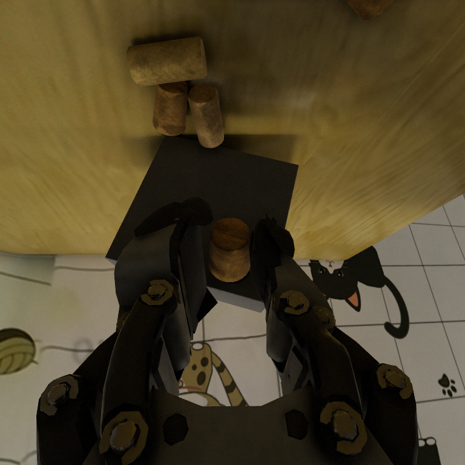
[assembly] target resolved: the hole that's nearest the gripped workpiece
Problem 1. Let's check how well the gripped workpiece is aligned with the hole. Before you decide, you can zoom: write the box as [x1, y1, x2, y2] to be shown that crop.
[160, 220, 290, 350]
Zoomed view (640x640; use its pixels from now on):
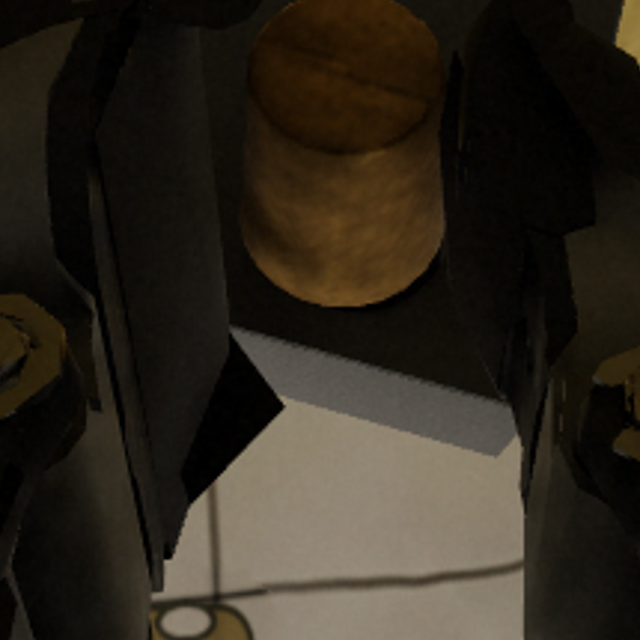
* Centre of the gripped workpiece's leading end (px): [342, 211]
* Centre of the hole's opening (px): [358, 220]
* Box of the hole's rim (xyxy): [265, 133, 451, 311]
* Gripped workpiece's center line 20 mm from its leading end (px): [344, 123]
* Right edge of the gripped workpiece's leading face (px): [446, 216]
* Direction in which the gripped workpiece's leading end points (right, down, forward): [-0.02, 0.52, 0.85]
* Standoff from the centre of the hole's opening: 22.0 mm
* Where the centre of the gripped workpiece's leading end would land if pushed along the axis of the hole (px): [341, 264]
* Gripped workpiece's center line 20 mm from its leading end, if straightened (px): [344, 148]

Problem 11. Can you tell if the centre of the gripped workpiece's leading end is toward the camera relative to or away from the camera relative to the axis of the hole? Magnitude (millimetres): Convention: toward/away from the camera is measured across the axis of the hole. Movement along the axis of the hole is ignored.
Toward, 5.9 mm

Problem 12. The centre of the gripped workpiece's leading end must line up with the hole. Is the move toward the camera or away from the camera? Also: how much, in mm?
Away, 5.9 mm

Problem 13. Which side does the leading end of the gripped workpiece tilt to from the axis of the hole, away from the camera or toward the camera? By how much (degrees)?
Toward, 7°

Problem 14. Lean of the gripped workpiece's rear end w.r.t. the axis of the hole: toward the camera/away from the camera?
Away

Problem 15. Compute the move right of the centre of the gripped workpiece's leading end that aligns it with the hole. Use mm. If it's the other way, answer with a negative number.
1.9

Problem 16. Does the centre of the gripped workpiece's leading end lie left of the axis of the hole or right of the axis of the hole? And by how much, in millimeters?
Left, 1.9 mm
